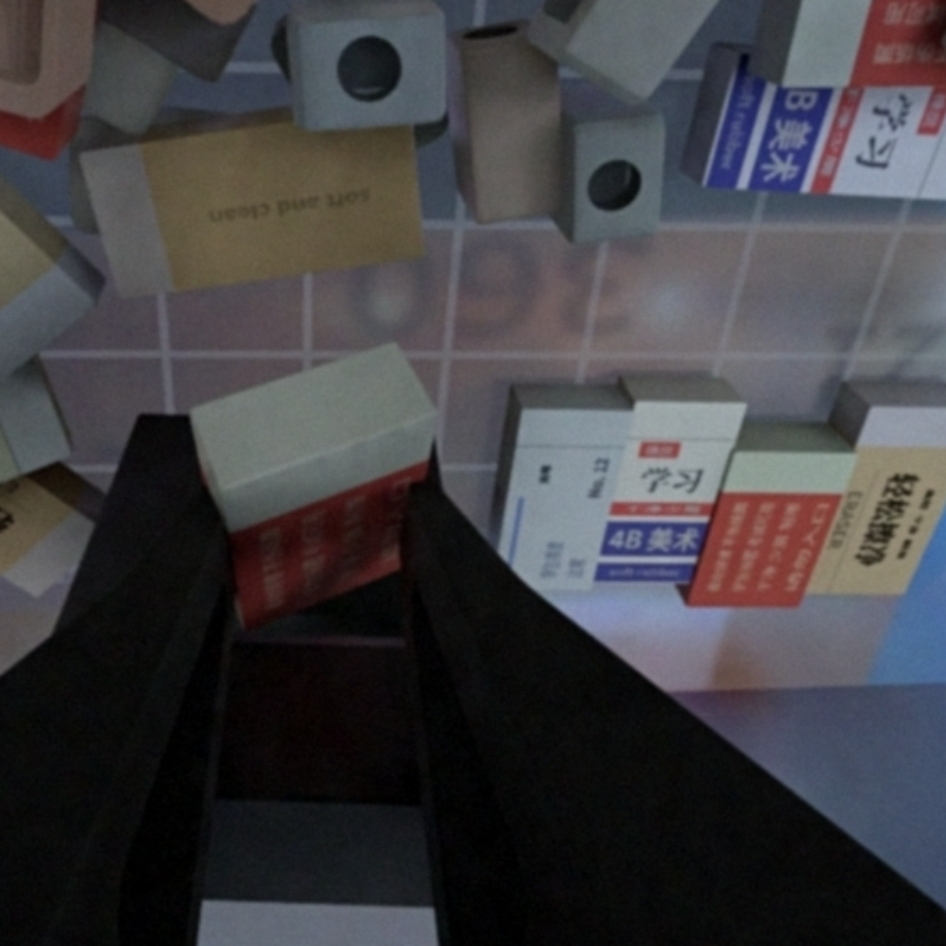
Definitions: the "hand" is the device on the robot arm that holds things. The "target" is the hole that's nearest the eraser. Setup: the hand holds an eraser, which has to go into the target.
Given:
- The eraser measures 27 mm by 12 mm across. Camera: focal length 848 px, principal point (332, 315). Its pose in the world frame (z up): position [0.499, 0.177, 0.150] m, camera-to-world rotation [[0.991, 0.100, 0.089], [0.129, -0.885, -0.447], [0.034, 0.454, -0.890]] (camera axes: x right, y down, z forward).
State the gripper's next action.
Swing the eraser's tail end 23° farther from the camera, pivoting on its leading end. Twist it 24° clockwise, as seen from its tail end. Then slide it straight in.

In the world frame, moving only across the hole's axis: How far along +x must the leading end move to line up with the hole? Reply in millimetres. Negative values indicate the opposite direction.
0.2

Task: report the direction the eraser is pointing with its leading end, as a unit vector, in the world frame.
[0.11, -0.91, -0.40]

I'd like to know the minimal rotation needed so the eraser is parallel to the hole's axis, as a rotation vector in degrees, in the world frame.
[-23, -2, -1]

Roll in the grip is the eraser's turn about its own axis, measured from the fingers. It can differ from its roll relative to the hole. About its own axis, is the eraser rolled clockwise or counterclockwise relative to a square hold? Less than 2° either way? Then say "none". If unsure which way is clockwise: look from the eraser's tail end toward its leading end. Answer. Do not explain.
Counterclockwise

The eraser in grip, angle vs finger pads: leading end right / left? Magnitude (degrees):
0°
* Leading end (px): (313, 565)
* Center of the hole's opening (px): (314, 597)
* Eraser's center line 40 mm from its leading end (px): (314, 427)
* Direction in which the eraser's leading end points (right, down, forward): [-0.02, 0.64, 0.77]
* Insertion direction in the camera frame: [-0.03, 0.89, 0.45]
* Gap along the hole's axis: 7.0 mm
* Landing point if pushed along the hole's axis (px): (313, 598)
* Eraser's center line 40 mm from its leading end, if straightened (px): (318, 340)
